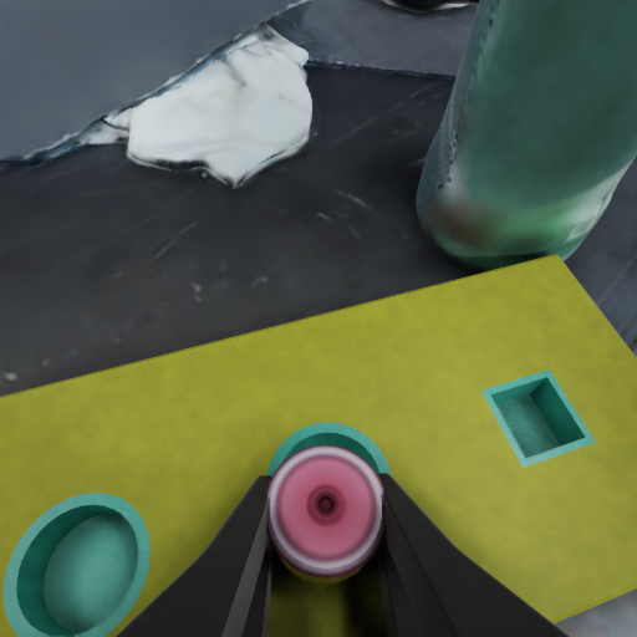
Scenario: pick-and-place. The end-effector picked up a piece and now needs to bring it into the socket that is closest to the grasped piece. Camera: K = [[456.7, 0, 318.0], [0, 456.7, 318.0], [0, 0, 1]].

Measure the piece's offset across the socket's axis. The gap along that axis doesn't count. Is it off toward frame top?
No
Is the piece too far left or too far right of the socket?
left
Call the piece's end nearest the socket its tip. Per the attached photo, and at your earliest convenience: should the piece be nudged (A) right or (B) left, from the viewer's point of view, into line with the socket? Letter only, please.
A
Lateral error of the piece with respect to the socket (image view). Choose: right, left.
Left
